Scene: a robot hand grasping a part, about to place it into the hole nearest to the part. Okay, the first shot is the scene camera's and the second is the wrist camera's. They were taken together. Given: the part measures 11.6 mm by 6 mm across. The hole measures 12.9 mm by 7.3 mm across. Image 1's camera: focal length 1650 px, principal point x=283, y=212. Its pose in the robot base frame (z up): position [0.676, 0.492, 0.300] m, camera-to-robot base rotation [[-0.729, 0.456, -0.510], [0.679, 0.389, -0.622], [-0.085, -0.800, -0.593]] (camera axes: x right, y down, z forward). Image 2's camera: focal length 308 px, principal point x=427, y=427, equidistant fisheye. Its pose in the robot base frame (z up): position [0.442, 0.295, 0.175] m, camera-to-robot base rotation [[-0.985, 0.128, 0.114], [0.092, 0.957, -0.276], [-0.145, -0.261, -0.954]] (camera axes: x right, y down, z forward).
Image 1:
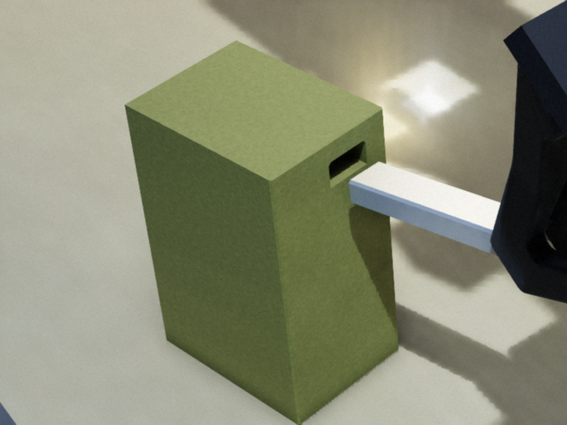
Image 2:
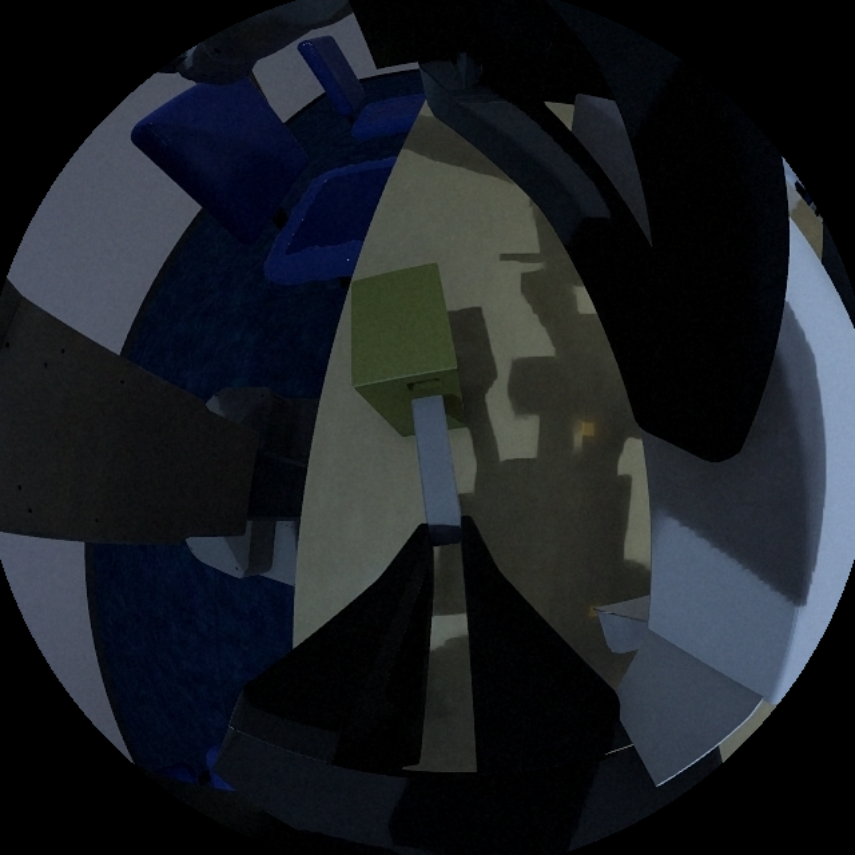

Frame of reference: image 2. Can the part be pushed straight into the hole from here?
No. Tilt the part's back end 6.7° away from the camera, pivoting on its leading end. Turn it 2.7° counterclockwise, as seen from its back end. Move the part 2.8 mm towards the camera. Then push it straight in.

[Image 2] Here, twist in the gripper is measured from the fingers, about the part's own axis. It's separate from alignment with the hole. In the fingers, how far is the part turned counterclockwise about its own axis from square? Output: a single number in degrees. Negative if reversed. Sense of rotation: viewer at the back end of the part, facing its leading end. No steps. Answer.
-1.6

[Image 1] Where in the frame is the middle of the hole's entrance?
x=348, y=163

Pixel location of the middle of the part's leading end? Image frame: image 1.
x=366, y=181

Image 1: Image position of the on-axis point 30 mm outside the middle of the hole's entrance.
x=441, y=210

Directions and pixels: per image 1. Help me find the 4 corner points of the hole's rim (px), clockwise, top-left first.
x=328, y=163, x=365, y=139, x=367, y=163, x=330, y=188

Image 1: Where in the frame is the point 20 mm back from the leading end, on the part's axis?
x=428, y=203

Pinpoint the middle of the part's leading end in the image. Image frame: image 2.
x=427, y=400

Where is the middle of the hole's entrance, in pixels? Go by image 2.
x=424, y=384

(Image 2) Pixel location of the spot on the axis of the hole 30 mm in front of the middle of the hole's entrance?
x=434, y=463

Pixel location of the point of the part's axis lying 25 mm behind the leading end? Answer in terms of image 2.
x=436, y=464

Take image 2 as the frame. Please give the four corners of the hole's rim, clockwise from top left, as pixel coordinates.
x=405, y=383, x=439, y=377, x=442, y=385, x=409, y=391

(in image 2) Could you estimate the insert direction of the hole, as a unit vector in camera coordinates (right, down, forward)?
[-0.12, -0.95, 0.28]

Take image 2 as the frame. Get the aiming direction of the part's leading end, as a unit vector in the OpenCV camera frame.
[-0.12, -0.91, 0.39]

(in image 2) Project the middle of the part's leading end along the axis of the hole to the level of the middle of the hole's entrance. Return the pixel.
x=425, y=387

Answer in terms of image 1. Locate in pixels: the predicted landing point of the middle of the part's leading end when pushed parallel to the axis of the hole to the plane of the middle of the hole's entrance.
x=349, y=172

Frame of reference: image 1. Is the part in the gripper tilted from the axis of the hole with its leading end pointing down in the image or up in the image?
Down

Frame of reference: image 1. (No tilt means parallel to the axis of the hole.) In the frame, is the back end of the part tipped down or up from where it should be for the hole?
up
